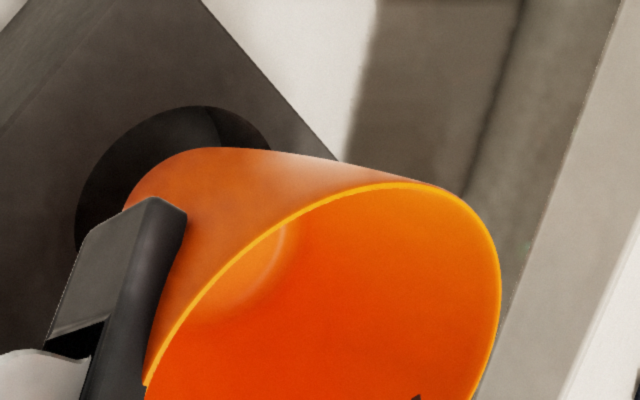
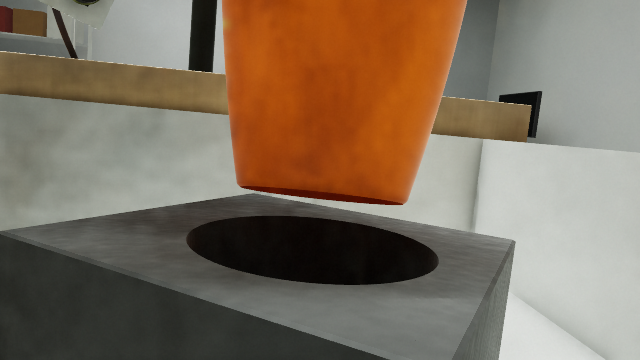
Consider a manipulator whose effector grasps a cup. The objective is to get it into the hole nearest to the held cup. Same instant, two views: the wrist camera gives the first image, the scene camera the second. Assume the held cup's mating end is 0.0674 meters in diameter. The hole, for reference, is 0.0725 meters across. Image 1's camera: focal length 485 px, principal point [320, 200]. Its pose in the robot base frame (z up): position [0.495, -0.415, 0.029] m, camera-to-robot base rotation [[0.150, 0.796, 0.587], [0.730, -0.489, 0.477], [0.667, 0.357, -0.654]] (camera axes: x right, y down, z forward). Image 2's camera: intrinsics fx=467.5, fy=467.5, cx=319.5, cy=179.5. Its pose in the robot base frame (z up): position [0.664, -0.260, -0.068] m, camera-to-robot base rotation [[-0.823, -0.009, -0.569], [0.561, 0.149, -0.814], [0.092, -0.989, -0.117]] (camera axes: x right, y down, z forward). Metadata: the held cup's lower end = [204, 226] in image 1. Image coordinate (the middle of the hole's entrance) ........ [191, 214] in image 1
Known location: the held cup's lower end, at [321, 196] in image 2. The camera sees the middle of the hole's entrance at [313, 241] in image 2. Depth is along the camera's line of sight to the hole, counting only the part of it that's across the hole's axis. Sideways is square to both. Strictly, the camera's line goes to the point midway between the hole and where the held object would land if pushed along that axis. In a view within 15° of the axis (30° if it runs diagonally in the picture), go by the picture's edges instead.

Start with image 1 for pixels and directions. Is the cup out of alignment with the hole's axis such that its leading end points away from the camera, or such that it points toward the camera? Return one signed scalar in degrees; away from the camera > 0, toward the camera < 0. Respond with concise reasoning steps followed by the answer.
Leading end at [204, 226]
50 mm back along its center line: [279, 308]
If it were straight, that would be at [311, 308]
The difference has a component of 22.4 px toward the camera
At about 2.55 px/mm, that's 22.4 / 2.55 = 8.8 mm
Its rear end leans asin(8.8 / 50) = 10° that way, so its leading end points away from the camera
Final answer: 10
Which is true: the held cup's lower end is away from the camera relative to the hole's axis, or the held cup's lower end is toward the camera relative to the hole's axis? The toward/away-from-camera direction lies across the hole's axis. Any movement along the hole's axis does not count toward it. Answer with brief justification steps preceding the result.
Image 1: leading end at [204, 226], hole at [191, 214]
Image 2: leading end at [321, 196], hole at [313, 241]
Let g be the gap along the axis, d the offset away from image 1's camera, and s the offset downward in image 1
s ≈ 0.5 mm
In image 1 it looks 5.5 mm out along the axis: 0.61 g + 0.79 d = 5.5
In image 2 it looks 13.6 mm out along the axis: 0.97 g - 0.21 d + 0.12 s = 13.6
Solving: g = 13.3 mm, d = -3.3 mm
Final answer: Toward
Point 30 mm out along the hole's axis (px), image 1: [242, 253]
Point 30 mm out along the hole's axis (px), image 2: [322, 140]
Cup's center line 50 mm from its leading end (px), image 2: [338, 35]
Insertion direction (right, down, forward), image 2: [-0.09, 0.99, 0.12]
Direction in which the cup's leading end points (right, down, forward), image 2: [-0.10, 0.99, -0.08]
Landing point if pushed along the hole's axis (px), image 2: [317, 239]
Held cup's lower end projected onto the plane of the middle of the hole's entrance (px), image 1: [183, 210]
